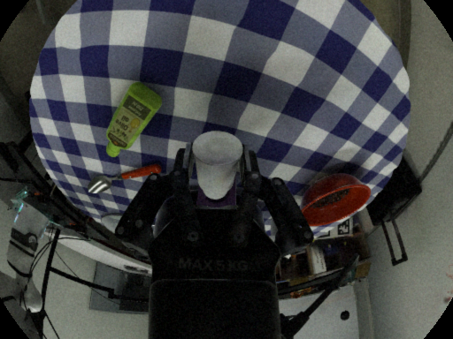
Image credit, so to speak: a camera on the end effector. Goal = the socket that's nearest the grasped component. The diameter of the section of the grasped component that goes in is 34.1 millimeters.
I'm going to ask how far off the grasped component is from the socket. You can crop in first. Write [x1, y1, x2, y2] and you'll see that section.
[130, 110, 270, 250]
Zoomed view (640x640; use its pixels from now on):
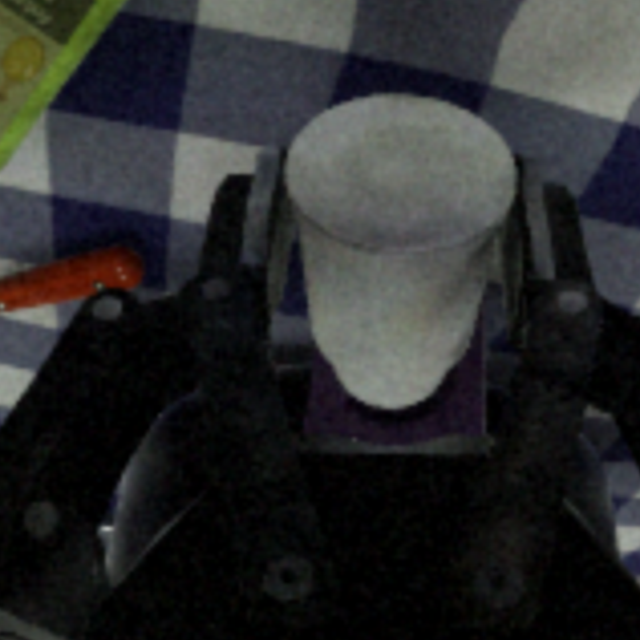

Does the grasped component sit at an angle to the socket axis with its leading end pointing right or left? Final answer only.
left

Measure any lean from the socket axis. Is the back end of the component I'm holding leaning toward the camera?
Yes.

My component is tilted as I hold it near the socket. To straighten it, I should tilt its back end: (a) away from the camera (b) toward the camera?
a

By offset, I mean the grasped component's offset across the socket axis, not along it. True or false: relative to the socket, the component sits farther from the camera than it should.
False

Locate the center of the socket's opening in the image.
(397, 373)

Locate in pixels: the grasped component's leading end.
(389, 364)

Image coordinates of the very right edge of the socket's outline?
(455, 359)

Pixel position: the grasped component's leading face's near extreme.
(399, 410)

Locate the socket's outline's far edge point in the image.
(386, 326)

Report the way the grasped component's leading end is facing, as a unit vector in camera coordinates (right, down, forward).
[-0.08, 0.65, 0.76]

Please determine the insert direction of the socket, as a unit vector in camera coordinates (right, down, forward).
[0.08, 0.65, 0.76]

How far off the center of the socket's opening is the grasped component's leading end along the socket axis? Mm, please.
36.5 mm

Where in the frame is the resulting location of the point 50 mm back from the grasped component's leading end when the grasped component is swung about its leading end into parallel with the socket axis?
(360, 234)

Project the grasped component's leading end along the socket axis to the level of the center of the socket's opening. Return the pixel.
(405, 432)
